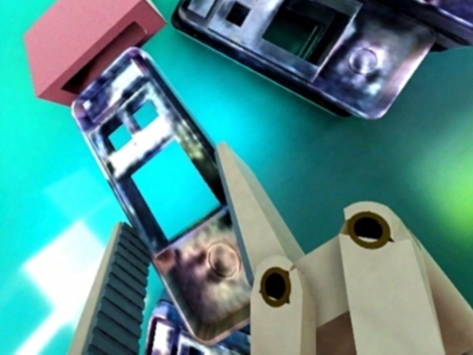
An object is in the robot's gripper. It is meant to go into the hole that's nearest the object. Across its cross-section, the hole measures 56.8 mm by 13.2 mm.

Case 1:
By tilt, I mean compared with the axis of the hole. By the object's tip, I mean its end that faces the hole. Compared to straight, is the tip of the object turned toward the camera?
Yes

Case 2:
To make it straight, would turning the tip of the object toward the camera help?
No

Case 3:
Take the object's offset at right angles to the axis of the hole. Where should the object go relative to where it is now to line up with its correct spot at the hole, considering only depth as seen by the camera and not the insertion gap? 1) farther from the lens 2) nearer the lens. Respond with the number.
2

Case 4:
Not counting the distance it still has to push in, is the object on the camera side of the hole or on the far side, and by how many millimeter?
On the far side, 11.0 mm.

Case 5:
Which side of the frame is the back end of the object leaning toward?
Right

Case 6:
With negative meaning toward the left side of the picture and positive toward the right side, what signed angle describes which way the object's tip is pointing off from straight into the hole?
-8°

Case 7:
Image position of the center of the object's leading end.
(106, 77)

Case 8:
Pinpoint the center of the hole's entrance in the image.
(103, 60)

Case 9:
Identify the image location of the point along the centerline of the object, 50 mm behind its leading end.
(151, 148)

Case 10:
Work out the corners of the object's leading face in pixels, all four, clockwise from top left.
(70, 102), (130, 45), (141, 51), (85, 104)

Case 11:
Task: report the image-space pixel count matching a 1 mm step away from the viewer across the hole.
1.3

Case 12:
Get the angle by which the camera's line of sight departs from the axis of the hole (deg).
45°

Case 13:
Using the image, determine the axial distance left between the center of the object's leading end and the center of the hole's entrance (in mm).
1.9 mm

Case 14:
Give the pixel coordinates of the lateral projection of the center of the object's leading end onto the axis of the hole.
(105, 63)

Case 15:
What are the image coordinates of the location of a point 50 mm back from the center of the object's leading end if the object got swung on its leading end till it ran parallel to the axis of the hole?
(137, 150)

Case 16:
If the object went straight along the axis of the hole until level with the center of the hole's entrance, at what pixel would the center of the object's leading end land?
(105, 74)
